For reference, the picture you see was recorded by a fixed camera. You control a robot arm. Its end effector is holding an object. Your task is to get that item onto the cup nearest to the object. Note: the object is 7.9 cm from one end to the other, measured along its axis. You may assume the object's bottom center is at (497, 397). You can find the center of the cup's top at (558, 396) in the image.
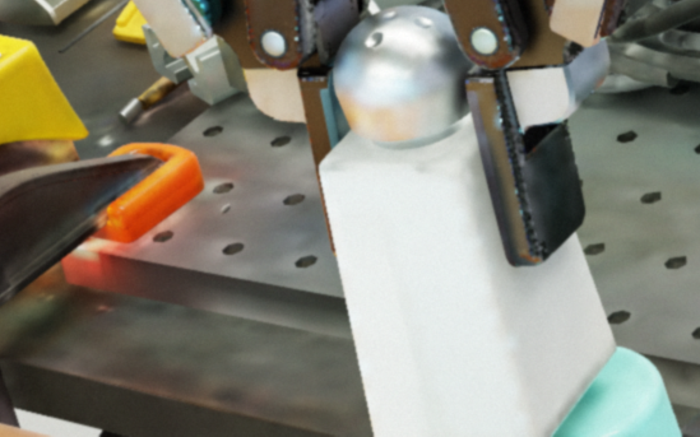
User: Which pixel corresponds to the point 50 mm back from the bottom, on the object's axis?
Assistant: (431, 161)
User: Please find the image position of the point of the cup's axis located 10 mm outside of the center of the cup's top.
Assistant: (546, 351)
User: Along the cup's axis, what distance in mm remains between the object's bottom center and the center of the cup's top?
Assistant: 5.1 mm
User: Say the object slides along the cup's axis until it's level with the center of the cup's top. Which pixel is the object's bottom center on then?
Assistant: (504, 420)
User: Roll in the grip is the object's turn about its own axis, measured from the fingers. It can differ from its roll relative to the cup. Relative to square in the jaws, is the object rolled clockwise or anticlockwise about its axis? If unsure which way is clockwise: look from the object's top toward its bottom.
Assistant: clockwise
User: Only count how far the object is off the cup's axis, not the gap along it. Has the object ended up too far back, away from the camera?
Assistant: No
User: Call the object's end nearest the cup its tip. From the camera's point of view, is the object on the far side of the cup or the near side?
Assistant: The near side
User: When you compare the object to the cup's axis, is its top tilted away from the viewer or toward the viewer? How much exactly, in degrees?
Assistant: away, 1 degree
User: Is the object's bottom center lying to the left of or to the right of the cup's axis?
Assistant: left
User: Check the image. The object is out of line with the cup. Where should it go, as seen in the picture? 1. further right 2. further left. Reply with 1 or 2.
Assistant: 1
